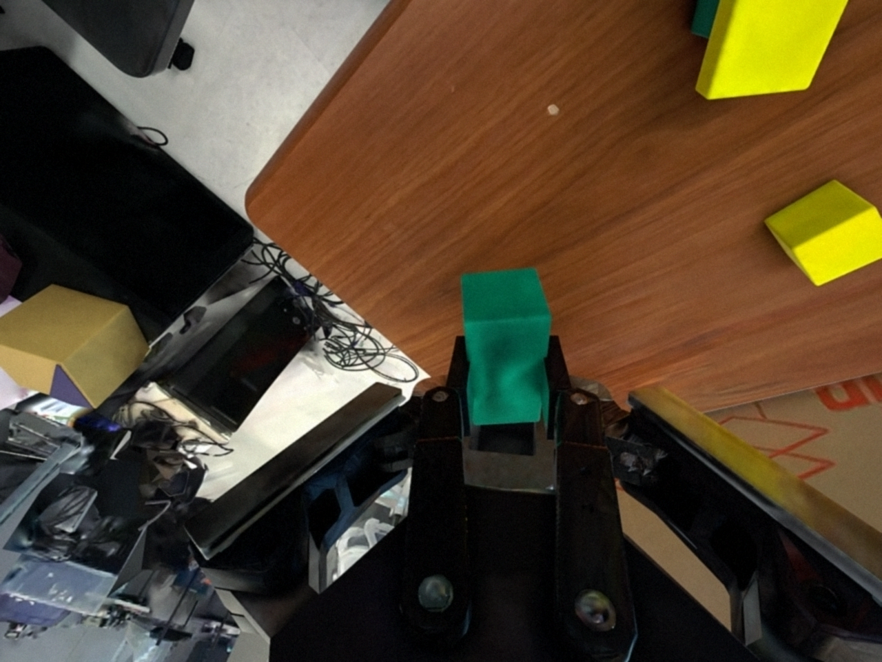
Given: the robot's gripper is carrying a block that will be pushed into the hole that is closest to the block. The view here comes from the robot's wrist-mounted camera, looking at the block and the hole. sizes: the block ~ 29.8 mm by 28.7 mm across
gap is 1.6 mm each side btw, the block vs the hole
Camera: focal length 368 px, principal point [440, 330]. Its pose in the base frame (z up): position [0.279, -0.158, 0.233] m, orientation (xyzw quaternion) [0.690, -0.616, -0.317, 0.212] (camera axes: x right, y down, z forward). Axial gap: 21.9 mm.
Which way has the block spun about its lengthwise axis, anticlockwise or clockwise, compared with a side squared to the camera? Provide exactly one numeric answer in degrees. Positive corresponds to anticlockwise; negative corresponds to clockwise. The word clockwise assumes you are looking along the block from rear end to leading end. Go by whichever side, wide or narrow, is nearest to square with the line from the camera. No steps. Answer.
6
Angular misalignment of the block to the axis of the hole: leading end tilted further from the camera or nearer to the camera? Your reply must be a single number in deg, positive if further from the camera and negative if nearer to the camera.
0
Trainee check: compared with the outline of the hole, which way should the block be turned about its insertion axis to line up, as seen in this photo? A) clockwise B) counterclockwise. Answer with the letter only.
A
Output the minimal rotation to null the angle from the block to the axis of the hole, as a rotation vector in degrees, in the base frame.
[0, 0, 1]
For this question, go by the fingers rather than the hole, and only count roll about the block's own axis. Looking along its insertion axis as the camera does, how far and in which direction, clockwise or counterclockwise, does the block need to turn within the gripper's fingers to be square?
It needs to turn 6° clockwise in the fingers.
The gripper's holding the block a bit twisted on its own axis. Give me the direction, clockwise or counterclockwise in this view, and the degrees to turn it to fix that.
Clockwise, 6°
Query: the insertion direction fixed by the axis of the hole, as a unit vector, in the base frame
[-0.98, -0.18, 0.00]
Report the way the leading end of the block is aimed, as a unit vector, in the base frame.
[-0.99, -0.16, 0.01]
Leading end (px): [502, 396]
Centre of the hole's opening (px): [503, 423]
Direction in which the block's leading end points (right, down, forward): [0.11, 0.73, 0.67]
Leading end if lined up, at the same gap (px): [502, 396]
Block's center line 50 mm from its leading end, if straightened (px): [500, 314]
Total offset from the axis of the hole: 0.2 mm
